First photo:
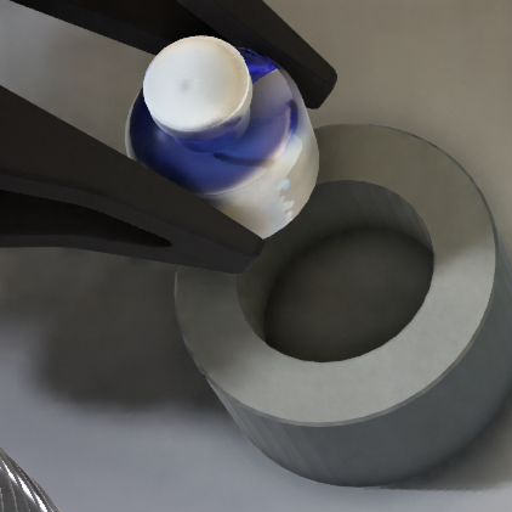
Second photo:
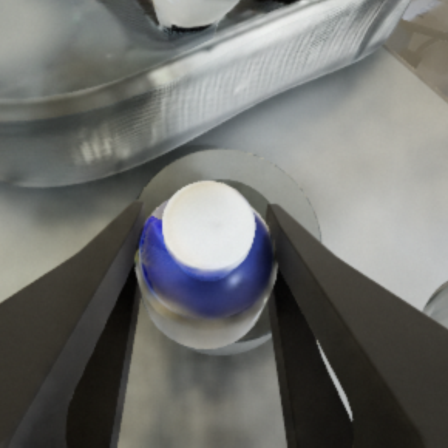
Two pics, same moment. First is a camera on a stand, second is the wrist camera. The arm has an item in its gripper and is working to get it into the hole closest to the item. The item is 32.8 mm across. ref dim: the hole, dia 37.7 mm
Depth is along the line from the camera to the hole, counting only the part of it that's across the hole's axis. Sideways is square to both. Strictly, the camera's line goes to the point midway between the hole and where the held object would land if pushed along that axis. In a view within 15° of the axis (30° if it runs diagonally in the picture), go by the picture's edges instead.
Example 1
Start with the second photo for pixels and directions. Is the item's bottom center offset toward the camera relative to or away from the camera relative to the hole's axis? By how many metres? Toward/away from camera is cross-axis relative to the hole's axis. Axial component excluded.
toward, 0.020 m
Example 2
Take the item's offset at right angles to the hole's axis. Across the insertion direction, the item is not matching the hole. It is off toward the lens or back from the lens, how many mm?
Toward the lens, 20 mm.
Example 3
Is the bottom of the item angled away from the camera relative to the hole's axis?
no
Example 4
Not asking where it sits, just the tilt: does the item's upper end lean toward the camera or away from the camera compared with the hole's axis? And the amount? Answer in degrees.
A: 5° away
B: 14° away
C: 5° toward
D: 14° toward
A
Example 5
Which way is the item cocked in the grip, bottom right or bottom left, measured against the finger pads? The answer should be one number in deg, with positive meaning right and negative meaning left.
-1
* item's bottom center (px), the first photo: (231, 166)
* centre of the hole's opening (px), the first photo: (334, 269)
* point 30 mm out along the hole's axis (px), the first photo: (295, 198)
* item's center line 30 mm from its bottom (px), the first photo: (197, 93)
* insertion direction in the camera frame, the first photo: [0.19, 0.42, 0.89]
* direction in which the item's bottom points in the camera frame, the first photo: [0.12, 0.39, 0.91]
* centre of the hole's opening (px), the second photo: (224, 233)
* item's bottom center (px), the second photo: (204, 278)
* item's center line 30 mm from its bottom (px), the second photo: (210, 229)
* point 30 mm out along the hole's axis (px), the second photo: (232, 194)
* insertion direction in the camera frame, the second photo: [-0.03, 0.56, 0.83]
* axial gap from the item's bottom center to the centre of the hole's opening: 0.020 m
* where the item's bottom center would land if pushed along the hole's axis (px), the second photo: (202, 295)
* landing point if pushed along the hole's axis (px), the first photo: (258, 213)
